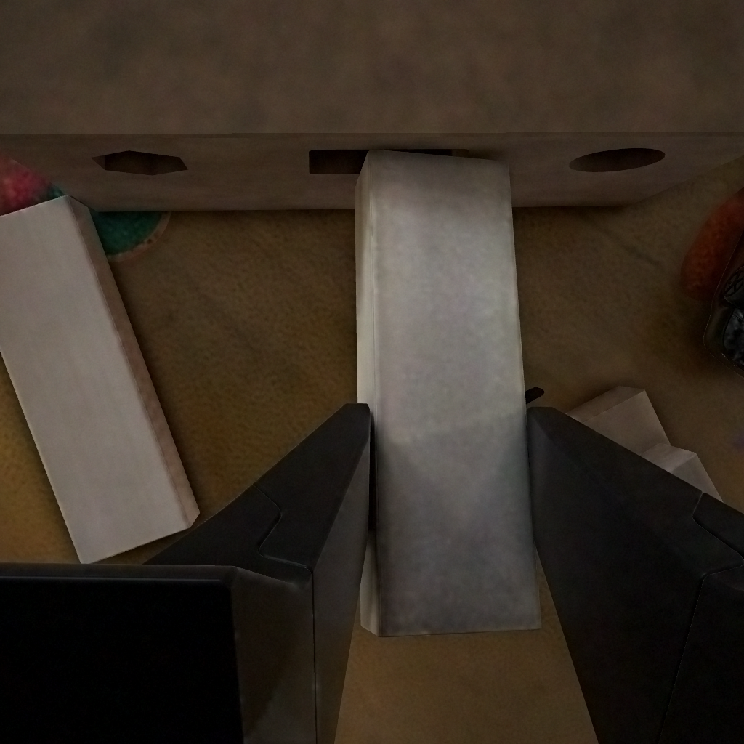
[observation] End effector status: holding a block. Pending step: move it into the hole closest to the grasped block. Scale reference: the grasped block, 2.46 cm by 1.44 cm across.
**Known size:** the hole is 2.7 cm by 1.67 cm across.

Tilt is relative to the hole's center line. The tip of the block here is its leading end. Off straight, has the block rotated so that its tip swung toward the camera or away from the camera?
Away from the camera
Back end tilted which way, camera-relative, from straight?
Toward the camera.
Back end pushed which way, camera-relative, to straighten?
Away from the camera.
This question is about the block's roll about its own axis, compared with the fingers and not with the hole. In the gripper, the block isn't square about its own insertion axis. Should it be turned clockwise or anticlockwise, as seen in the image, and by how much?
anticlockwise, 11°
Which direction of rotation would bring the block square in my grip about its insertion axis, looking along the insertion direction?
Counterclockwise
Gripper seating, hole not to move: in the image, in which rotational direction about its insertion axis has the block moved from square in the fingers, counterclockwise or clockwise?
Clockwise
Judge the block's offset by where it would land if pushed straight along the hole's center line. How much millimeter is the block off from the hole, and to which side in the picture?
7.7 mm to the right
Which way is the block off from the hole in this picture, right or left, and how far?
Right, 7.7 mm
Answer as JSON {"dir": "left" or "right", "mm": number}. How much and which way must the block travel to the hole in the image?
{"dir": "left", "mm": 7.7}
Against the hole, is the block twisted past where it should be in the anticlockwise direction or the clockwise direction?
clockwise
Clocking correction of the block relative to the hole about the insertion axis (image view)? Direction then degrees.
CCW 7 deg
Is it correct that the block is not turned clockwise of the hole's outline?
No
